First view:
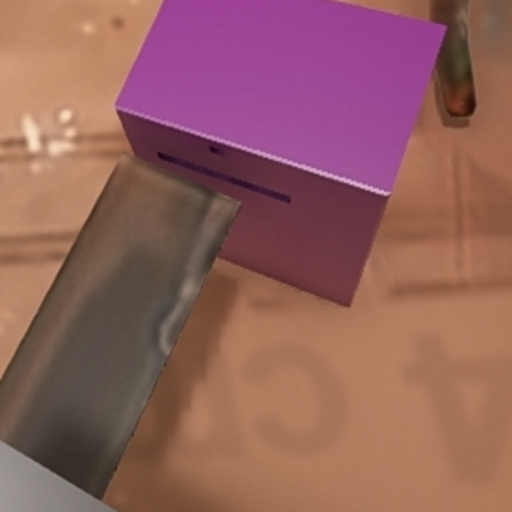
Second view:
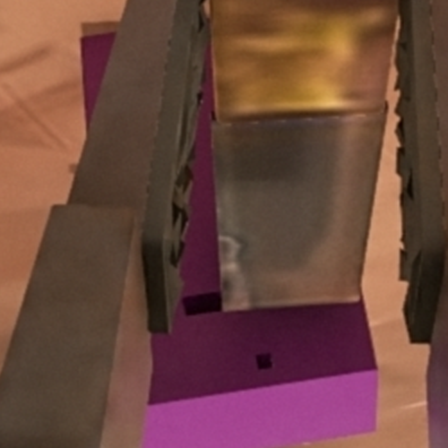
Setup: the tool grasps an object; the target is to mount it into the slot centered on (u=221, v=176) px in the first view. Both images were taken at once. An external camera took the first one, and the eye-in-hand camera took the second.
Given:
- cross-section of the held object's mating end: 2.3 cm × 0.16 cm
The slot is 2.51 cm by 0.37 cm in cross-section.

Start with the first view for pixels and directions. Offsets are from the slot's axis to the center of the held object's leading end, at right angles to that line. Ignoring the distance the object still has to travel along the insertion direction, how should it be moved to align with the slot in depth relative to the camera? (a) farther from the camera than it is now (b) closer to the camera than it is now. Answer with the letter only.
a
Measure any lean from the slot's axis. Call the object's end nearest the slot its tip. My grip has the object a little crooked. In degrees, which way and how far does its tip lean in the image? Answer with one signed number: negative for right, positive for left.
-3°
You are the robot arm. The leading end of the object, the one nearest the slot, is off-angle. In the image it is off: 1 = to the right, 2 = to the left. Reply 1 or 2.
1
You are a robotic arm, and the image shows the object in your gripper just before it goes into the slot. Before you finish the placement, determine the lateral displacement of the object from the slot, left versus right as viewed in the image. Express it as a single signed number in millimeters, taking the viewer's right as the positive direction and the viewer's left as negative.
-6.6 mm
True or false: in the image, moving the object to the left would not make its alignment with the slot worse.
False
